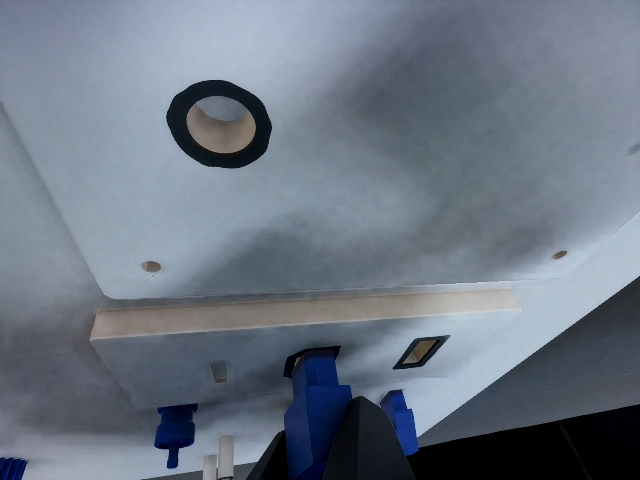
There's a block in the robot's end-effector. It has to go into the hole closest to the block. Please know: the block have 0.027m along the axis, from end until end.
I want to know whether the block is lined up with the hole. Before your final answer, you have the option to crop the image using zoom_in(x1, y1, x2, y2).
zoom_in(200, 270, 410, 480)
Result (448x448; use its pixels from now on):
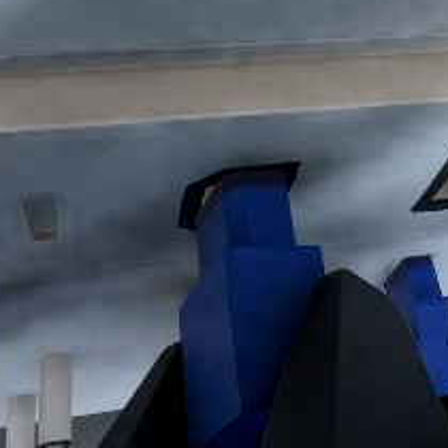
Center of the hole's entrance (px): [235, 202]
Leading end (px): [235, 198]
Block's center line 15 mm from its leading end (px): [250, 318]
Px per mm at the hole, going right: 6.9
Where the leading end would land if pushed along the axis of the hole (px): [232, 177]
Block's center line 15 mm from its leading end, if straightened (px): [252, 318]
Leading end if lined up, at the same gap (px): [238, 222]

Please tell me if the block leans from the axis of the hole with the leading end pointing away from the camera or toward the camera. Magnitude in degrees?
1° away

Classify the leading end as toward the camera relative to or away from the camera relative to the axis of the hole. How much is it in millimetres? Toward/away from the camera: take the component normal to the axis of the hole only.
8.8 mm toward
